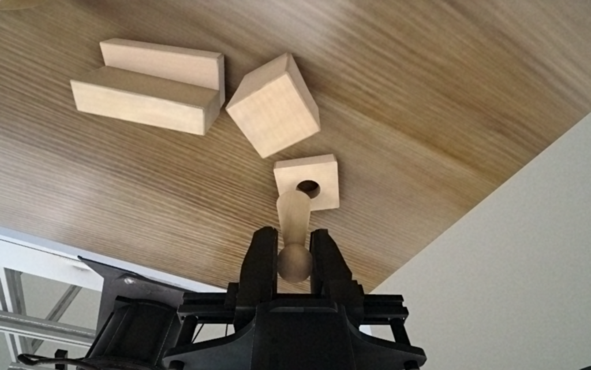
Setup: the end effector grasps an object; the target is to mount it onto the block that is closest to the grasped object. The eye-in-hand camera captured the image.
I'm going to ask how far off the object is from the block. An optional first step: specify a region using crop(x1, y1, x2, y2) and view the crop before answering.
crop(210, 120, 400, 310)
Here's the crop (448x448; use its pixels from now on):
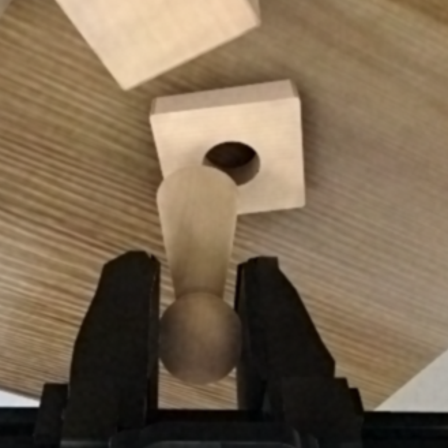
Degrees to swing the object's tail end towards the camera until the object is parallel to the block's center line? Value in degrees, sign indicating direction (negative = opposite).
0
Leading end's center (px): (198, 197)
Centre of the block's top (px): (232, 163)
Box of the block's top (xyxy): [148, 96, 307, 221]
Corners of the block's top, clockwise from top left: (148, 114), (300, 96), (307, 207), (173, 221)
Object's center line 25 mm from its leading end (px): (198, 259)
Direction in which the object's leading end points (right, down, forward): [-0.01, -0.59, 0.81]
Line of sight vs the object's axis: 40°
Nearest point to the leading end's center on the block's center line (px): (233, 197)
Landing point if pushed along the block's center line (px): (198, 164)
